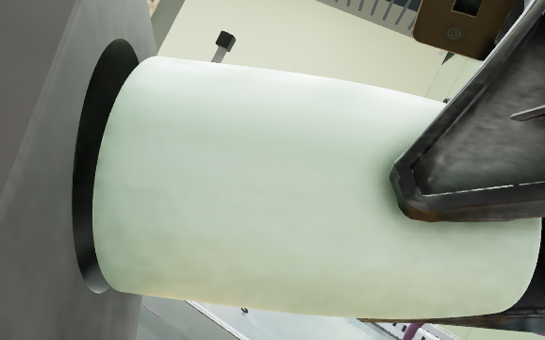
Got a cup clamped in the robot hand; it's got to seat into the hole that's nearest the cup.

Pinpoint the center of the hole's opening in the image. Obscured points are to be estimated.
[120, 160]
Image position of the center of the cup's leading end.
[150, 169]
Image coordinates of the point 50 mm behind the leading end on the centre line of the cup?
[296, 187]
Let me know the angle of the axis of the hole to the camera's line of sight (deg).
75°
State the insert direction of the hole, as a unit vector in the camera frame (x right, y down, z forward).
[-1.00, -0.05, 0.05]
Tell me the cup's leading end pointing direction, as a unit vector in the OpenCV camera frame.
[-0.97, -0.08, 0.23]
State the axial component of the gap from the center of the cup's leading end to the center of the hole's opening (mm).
9.5 mm
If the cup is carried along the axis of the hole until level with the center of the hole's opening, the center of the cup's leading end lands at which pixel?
[123, 167]
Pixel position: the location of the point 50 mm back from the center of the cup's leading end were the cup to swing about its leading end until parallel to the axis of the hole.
[294, 176]
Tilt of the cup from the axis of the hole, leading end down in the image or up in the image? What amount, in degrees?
Up, 4°
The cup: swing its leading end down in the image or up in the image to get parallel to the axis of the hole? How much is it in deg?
Down, 4°
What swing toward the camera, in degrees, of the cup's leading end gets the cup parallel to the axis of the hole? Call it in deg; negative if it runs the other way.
10
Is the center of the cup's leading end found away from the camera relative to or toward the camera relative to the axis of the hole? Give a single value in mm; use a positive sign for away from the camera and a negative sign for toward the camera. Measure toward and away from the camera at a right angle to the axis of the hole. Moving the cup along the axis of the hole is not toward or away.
5.2
